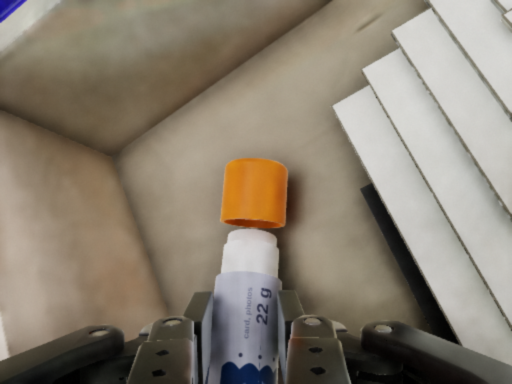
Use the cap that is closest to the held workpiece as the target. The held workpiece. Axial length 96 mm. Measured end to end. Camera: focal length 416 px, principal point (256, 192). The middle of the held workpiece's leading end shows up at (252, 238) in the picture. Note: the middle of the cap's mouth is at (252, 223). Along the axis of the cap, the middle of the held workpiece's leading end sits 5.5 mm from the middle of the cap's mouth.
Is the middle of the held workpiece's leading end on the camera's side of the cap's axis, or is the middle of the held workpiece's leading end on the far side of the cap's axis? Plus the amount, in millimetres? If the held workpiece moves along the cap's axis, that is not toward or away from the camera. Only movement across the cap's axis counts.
Hard to tell from this view: somewhere between 2 mm to the camera's side and 11 mm to the far side. A closer look or another angle would help.
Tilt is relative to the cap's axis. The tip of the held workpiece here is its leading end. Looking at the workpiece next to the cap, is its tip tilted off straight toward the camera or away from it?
Its tip is tilted off away from the camera.
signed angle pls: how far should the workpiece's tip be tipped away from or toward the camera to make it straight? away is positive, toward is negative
-15°
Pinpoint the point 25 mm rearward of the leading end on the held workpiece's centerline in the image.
(247, 297)
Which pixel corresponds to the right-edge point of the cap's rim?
(281, 225)
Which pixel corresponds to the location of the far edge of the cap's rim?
(252, 227)
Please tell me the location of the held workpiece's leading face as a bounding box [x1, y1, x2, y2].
[228, 228, 276, 246]
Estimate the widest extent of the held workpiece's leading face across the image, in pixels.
49
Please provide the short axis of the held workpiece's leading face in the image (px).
17
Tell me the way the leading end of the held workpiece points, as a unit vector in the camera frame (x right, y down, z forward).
[0.07, -0.89, 0.45]
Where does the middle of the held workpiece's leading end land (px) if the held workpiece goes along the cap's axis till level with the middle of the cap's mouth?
(253, 225)
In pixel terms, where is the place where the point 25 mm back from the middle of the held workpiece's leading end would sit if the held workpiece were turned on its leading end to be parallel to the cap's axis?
(248, 299)
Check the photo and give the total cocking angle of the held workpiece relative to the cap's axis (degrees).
15
